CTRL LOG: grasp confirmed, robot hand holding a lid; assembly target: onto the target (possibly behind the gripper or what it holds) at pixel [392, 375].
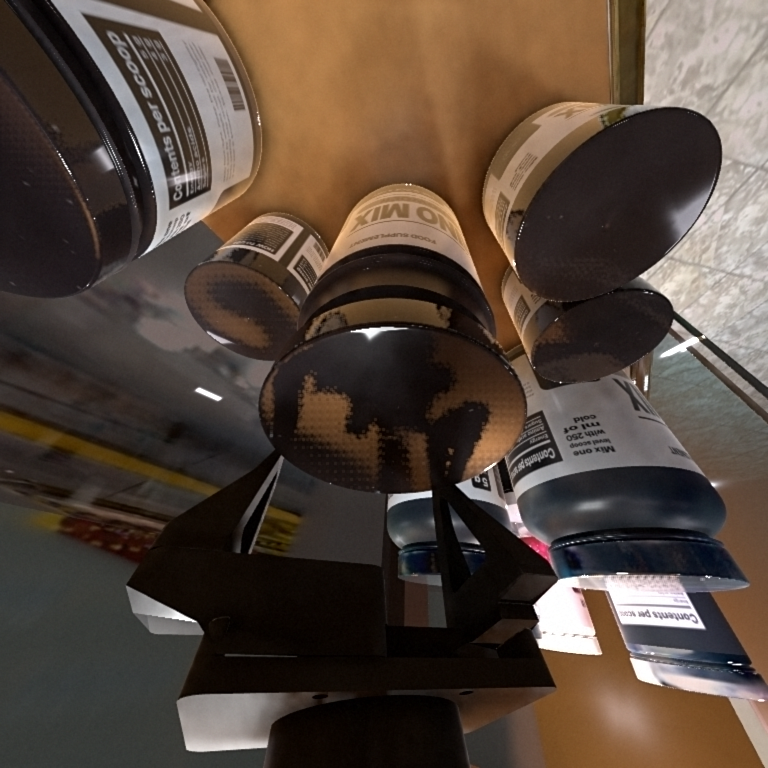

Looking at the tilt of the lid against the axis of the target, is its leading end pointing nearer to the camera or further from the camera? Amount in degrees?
further, 6 degrees

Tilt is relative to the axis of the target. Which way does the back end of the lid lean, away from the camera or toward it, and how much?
Toward the camera, 6 degrees.

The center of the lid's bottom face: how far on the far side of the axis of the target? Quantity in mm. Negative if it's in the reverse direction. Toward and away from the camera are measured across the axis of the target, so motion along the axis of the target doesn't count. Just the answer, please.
0.3

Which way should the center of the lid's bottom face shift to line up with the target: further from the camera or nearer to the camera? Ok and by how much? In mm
nearer, 0.3 mm

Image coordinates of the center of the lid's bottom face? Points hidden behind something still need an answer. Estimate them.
[390, 408]

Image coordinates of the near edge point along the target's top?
[398, 284]

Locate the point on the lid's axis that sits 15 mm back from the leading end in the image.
[390, 431]

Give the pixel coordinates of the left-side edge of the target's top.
[297, 370]

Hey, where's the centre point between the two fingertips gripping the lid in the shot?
[364, 466]

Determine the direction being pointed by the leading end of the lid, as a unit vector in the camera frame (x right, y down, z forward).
[0.03, -0.68, 0.74]

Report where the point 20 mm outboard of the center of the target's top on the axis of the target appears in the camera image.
[391, 402]

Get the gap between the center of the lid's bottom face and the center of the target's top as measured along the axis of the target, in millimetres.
23.7 mm

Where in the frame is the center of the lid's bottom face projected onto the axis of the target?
[390, 408]

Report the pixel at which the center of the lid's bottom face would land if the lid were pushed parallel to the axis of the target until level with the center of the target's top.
[392, 376]
